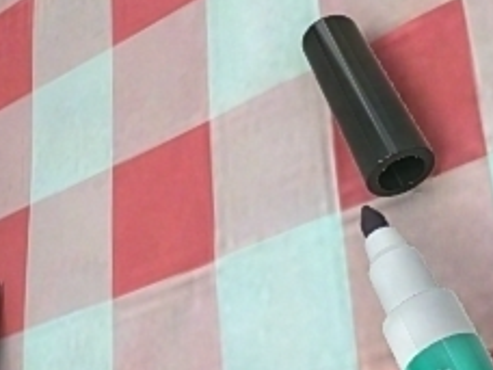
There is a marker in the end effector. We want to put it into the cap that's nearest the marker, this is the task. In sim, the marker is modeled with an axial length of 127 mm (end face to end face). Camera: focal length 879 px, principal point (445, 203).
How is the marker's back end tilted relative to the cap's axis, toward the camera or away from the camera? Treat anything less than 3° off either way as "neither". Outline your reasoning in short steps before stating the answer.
If it were straight, the marker would be seen about 59° from end-on
It's seen about 55° from end-on
Its back end leans 59 - 55 = 4° toward the camera, so its leading end points away from the camera
=> toward
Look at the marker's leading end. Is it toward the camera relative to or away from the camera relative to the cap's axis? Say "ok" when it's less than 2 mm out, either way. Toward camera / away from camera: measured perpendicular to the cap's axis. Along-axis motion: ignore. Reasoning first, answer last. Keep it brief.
Leading end at (364, 206), cap at (401, 173)
Gap along the axis ≈ 11.5 mm
Pushed straight in, it lands at (343, 163)
Its miss has a component of 35.7 px toward the camera
Scale that way ≈ 2.62 px/mm
Offset = 35.7 / 2.62 = 13.6 mm
=> toward
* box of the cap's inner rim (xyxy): [378, 156, 425, 189]
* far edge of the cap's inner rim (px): (407, 185)
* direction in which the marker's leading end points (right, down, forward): [-0.43, -0.72, 0.54]
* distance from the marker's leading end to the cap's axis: 16.9 mm
